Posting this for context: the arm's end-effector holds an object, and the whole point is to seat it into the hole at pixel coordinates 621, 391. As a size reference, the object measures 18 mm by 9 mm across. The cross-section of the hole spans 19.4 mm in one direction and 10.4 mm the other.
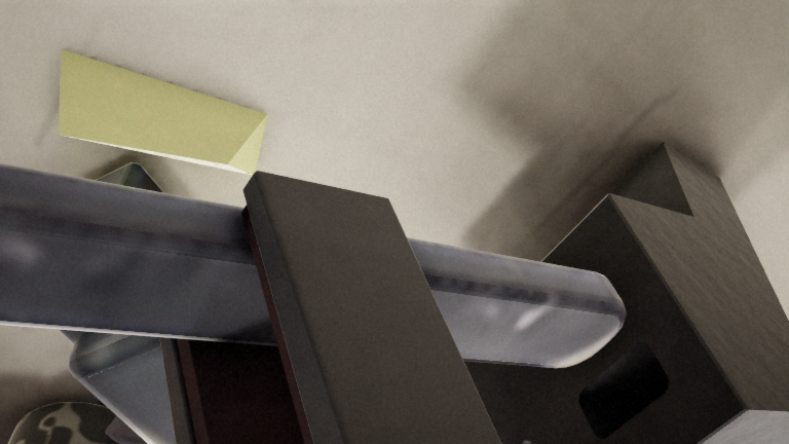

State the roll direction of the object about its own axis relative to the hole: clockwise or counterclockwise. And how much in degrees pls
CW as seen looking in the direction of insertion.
counterclockwise, 2°
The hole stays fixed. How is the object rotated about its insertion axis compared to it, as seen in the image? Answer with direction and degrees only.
counterclockwise 2 degrees
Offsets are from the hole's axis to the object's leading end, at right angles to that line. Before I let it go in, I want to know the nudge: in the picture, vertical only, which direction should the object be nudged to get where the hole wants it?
Down
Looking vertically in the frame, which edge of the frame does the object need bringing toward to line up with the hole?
The bottom edge
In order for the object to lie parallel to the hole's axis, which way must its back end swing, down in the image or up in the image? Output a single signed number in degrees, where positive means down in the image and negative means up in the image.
0
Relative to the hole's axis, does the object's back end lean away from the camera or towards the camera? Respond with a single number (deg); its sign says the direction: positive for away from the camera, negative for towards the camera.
1
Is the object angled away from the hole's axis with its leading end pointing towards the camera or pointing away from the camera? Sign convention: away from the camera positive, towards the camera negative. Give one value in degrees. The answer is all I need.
-1
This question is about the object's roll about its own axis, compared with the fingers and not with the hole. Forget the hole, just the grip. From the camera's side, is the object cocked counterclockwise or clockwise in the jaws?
counterclockwise
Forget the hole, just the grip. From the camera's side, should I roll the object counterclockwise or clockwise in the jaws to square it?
clockwise
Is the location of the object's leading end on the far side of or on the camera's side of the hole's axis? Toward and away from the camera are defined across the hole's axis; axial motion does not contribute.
camera's side
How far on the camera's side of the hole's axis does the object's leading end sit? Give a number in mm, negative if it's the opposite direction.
2
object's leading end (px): (600, 323)
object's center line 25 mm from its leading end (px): (499, 310)
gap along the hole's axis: 10 mm
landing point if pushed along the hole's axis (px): (635, 328)
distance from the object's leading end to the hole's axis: 12 mm
